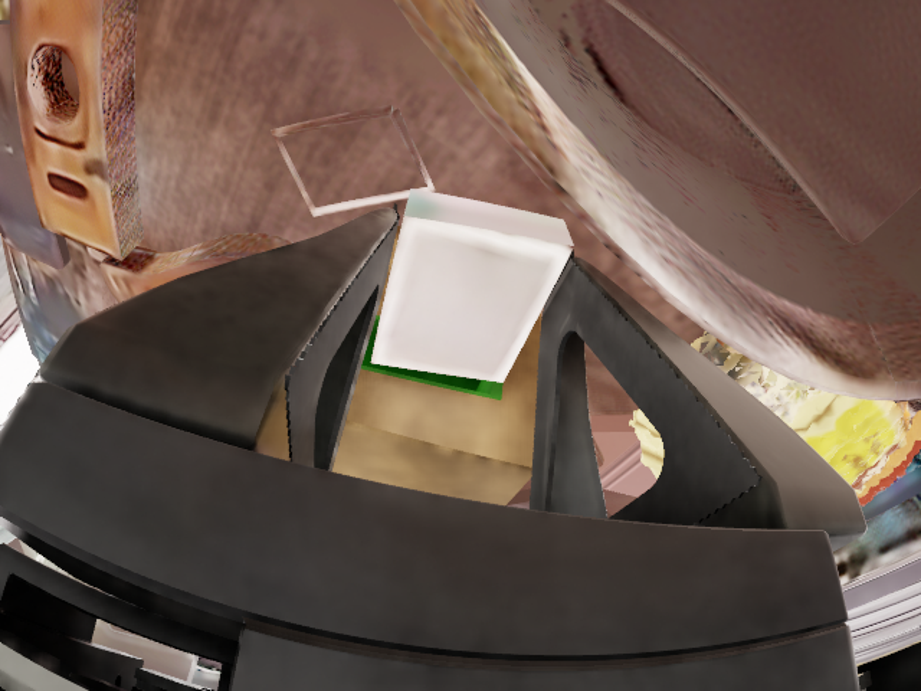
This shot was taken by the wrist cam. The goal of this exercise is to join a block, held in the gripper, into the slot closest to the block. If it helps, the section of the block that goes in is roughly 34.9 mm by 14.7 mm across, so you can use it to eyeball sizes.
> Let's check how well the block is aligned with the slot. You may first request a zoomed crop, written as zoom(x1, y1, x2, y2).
zoom(330, 190, 650, 510)
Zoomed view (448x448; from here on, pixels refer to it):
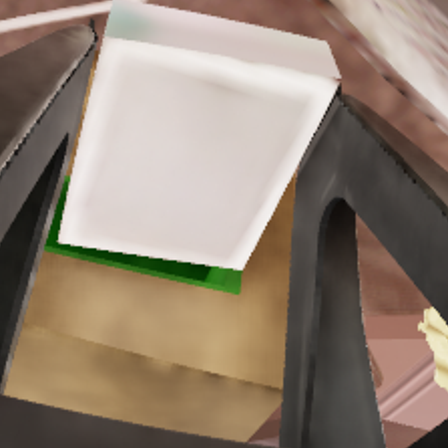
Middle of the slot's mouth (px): (134, 234)
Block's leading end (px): (153, 233)
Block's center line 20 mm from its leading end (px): (181, 154)
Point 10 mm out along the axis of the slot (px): (145, 199)
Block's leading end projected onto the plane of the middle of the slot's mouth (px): (150, 240)
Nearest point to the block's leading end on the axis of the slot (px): (136, 227)

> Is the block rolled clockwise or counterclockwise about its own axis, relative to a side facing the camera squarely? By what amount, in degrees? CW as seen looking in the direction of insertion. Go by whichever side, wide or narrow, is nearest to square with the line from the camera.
12° counterclockwise

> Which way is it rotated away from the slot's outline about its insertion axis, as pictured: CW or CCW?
CCW

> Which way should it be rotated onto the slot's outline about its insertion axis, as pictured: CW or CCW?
CW

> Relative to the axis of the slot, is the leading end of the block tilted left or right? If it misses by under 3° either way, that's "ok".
ok

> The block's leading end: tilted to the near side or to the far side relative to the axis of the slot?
Near side

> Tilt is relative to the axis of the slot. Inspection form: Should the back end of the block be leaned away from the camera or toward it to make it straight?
The back end should be leaned 4° toward the camera.
